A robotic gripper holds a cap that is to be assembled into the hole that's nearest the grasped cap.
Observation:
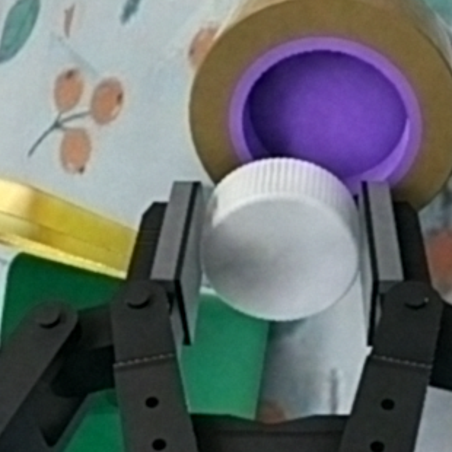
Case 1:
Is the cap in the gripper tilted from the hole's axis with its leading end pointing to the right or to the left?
left

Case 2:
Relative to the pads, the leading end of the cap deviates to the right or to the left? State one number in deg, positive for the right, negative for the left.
0

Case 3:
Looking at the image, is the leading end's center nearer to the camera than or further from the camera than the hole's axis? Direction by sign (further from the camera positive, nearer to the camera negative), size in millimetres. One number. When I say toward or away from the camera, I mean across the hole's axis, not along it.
+29.4

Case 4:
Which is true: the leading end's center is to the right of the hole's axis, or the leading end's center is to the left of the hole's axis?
left

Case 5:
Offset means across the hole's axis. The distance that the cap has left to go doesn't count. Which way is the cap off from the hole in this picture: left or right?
left

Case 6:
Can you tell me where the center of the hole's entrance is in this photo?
(324, 128)

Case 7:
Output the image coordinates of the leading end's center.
(281, 224)

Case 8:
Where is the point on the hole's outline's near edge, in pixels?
(341, 51)

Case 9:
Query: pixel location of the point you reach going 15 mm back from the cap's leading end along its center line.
(280, 259)

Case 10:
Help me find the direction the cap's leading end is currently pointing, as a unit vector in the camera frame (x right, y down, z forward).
[0.00, -0.53, 0.85]

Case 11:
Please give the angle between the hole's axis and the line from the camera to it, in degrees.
28 degrees

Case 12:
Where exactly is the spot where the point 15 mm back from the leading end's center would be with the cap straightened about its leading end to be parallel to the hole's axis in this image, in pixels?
(274, 258)

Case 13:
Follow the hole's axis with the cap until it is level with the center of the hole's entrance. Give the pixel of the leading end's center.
(283, 218)
